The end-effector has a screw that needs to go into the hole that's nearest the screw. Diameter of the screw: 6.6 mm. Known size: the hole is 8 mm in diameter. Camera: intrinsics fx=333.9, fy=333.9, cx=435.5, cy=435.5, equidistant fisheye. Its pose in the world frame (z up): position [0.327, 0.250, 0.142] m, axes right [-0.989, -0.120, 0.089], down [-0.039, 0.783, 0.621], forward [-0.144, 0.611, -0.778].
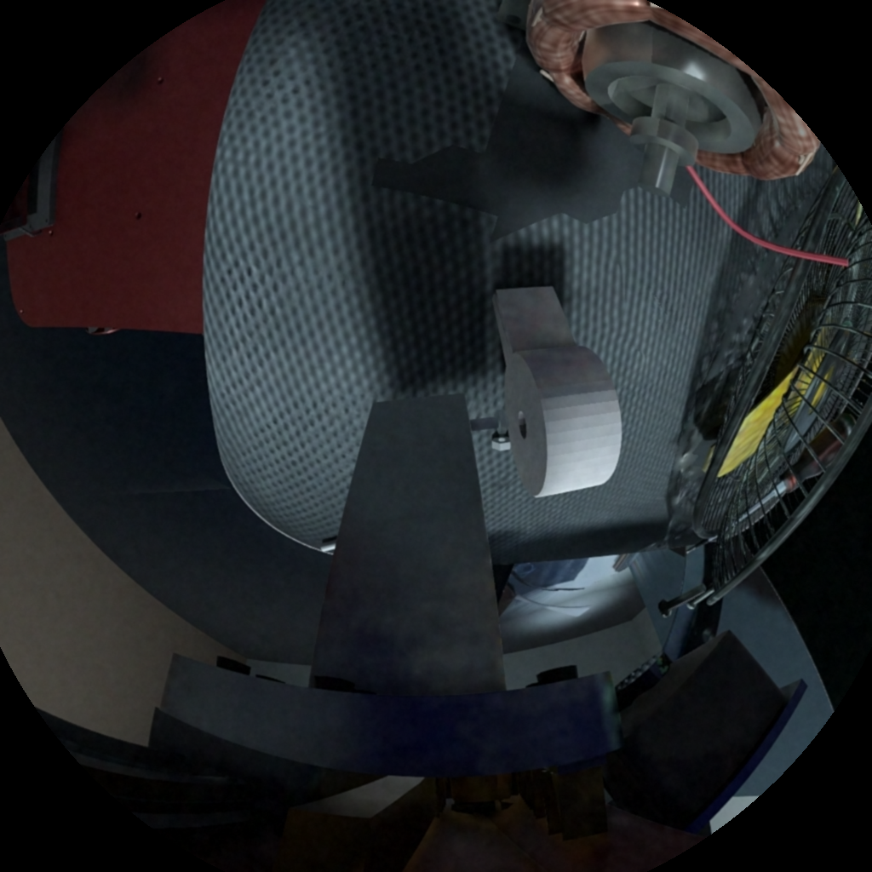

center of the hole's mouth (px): [522, 425]
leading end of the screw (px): [507, 420]
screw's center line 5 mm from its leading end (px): [489, 423]
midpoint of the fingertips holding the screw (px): [421, 421]
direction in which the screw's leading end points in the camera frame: [0.99, -0.12, -0.01]
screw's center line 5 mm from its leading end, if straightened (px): [489, 423]
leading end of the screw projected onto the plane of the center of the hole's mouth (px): [524, 418]
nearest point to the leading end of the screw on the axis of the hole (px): [506, 427]

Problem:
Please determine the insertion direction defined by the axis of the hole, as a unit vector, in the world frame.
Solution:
[-0.97, -0.24, 0.00]

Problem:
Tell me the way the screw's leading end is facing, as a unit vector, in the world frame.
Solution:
[-0.98, -0.22, 0.02]

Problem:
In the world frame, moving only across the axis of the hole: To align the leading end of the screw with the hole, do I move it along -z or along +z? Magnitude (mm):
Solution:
1.2 mm -z

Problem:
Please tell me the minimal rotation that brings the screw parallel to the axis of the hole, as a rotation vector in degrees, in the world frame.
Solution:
[0, -1, 1]

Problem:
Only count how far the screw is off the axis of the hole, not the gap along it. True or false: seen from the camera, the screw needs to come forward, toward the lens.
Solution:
False

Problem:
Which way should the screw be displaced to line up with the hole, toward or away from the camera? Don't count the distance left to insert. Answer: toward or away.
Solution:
away

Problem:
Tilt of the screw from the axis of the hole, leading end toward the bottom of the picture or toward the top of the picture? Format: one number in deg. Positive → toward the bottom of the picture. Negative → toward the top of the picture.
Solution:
+1
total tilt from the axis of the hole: 1 deg
